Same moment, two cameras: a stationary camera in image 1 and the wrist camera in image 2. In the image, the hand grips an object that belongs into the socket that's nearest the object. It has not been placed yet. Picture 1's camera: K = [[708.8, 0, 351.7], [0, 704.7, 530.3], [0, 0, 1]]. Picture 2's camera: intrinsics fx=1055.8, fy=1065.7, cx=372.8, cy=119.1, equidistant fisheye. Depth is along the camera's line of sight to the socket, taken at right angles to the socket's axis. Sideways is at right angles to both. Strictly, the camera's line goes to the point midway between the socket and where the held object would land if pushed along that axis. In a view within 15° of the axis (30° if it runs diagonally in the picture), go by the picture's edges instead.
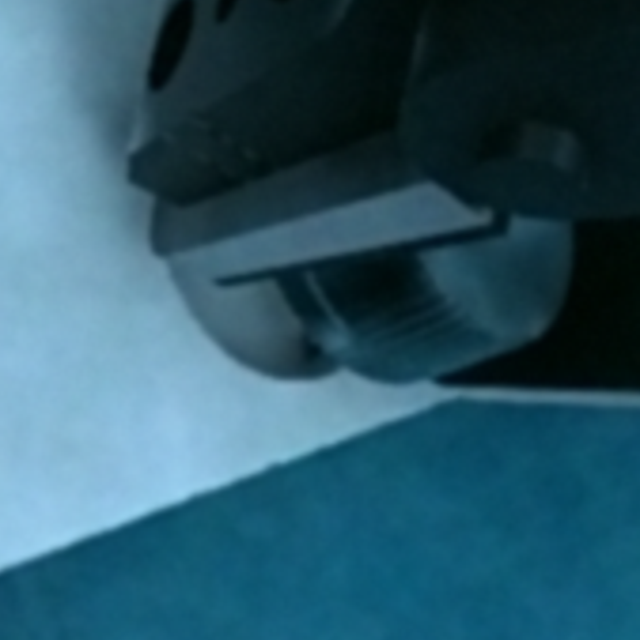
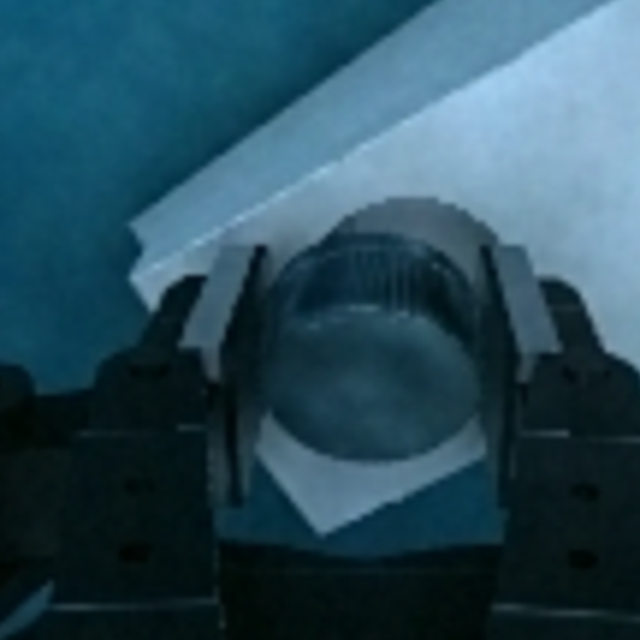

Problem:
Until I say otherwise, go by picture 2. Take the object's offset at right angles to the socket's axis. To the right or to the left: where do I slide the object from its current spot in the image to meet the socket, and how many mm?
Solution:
To the right, 5.6 mm
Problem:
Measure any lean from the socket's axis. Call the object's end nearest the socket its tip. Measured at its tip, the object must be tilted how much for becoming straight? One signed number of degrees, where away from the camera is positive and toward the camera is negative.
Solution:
+14°
